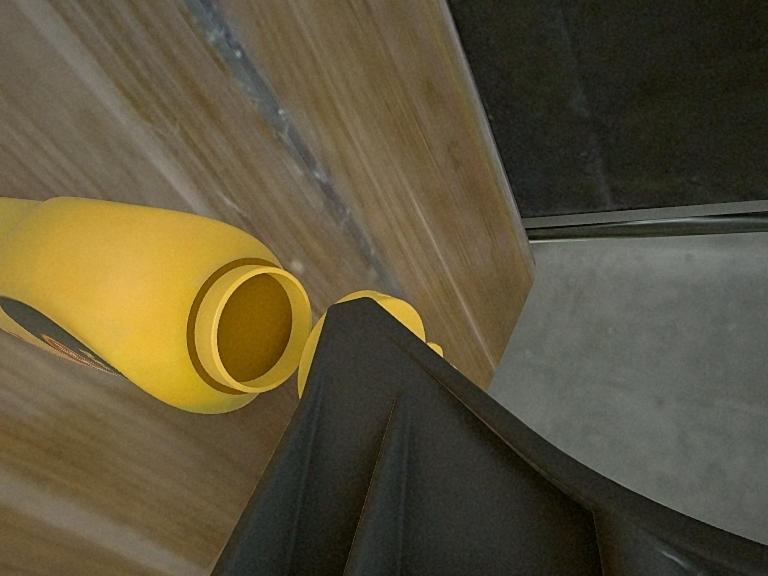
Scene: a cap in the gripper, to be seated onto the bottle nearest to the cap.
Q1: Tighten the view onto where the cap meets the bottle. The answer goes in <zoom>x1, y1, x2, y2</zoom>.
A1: <zoom>160, 150, 510, 500</zoom>
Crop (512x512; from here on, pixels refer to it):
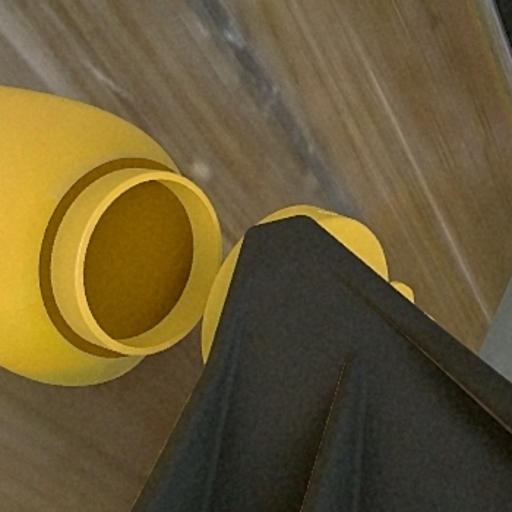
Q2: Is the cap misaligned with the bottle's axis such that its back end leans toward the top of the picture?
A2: no
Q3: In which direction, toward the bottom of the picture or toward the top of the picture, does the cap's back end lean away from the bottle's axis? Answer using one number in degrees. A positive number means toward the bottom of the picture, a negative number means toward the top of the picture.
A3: 9
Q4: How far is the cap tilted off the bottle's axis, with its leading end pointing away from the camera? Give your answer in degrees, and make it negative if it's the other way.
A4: 1
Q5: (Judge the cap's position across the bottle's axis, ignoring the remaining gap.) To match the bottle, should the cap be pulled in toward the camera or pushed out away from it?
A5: Pulled in
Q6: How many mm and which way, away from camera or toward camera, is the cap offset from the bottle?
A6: 16.1 mm away from the camera.
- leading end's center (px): [284, 306]
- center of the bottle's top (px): [156, 263]
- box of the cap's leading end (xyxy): [200, 204, 352, 405]
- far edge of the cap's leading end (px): [344, 319]
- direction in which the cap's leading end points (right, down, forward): [-0.73, -0.24, 0.64]
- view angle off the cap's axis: 50°
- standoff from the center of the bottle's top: 20.2 mm
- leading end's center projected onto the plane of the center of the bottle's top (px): [211, 289]
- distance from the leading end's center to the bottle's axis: 16.3 mm
